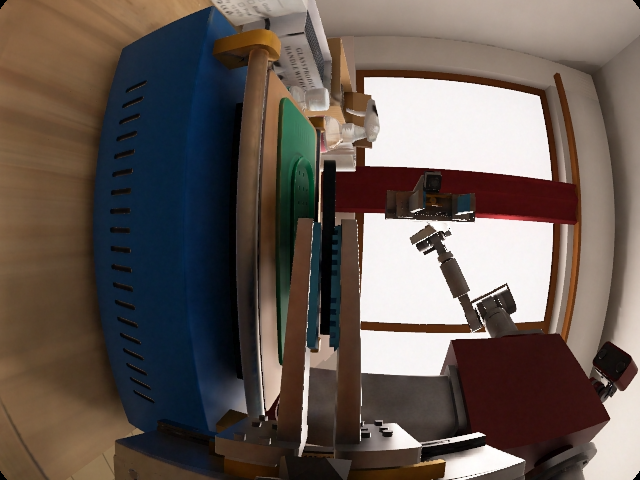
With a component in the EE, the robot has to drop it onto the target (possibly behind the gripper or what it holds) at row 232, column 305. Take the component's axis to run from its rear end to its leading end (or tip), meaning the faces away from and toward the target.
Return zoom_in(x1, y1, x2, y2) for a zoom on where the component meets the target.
zoom_in(180, 100, 460, 380)
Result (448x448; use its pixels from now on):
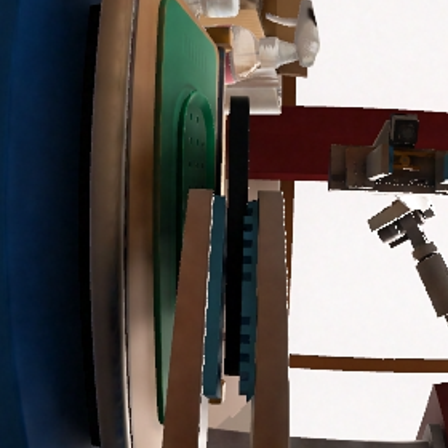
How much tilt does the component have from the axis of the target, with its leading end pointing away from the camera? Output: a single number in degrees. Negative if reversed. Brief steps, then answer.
If it were straight, the component would be seen about 80° from end-on
It's seen about 89° from end-on
Its rear end leans 89 - 80 = 9° away from the camera, so its leading end points towards the camera
Answer: -9
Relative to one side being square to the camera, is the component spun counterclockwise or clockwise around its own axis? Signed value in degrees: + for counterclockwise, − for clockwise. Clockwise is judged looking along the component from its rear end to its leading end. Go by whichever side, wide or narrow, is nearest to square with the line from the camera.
6
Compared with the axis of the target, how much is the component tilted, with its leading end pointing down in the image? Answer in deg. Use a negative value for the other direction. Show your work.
Leading end at (234, 213)
10 mm back along its center line: (258, 213)
If it were straight, that would be at (258, 213)
The difference has a component of 0.2 px up in the image
At about 2.36 px/mm, that's 0.2 / 2.36 = 0.1 mm
Its rear end leans asin(0.1 / 10) = 1° that way, so its leading end points down in the image
Answer: 1
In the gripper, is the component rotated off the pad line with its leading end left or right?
left
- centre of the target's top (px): (200, 212)
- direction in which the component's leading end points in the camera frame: [-1.00, -0.03, 0.05]
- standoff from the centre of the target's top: 16.2 mm
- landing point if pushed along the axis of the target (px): (198, 211)
